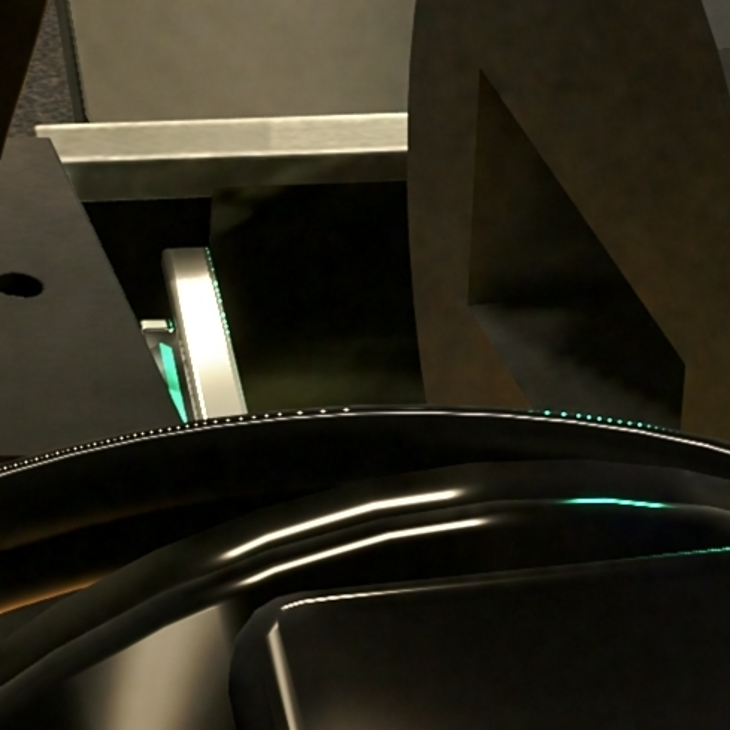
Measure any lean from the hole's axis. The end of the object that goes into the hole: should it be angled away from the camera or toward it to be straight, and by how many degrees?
Toward the camera, 4°
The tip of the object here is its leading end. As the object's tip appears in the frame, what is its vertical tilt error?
Tip tilted down
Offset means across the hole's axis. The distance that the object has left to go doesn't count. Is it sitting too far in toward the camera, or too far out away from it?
Too far out away from it
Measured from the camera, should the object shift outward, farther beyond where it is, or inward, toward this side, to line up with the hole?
Inward
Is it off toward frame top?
No
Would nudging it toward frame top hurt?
No
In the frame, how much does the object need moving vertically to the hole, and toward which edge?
2.4 mm, toward the top edge
